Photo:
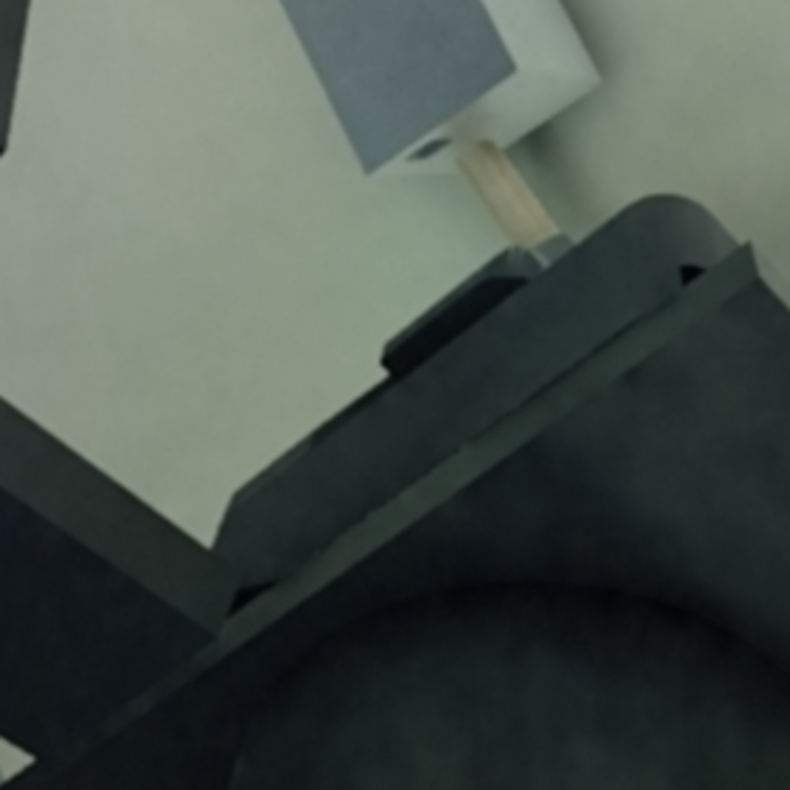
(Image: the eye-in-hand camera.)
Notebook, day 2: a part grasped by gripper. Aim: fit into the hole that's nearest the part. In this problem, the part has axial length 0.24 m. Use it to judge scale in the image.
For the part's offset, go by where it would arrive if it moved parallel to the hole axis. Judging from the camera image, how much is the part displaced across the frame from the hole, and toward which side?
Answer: 7.0 mm toward the right
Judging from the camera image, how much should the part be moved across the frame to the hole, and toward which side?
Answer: 7.0 mm toward the left
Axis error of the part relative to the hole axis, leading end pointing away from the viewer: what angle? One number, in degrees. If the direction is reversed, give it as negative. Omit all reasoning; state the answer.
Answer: 1
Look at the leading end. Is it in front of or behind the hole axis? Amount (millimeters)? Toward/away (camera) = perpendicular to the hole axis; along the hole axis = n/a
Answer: 4.9 mm behind
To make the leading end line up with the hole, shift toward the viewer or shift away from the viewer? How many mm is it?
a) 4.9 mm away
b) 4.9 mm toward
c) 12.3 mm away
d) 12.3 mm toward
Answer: b
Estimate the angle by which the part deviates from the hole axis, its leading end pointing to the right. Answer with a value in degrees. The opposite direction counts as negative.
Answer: -8
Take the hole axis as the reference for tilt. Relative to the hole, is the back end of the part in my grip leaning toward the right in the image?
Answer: Yes
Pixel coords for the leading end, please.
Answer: (472, 150)
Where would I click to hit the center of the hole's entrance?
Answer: (428, 149)
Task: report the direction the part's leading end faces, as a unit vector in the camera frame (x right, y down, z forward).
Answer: [-0.57, -0.81, 0.15]
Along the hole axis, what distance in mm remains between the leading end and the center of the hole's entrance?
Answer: 2.4 mm
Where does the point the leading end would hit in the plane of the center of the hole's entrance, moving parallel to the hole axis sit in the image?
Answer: (466, 139)
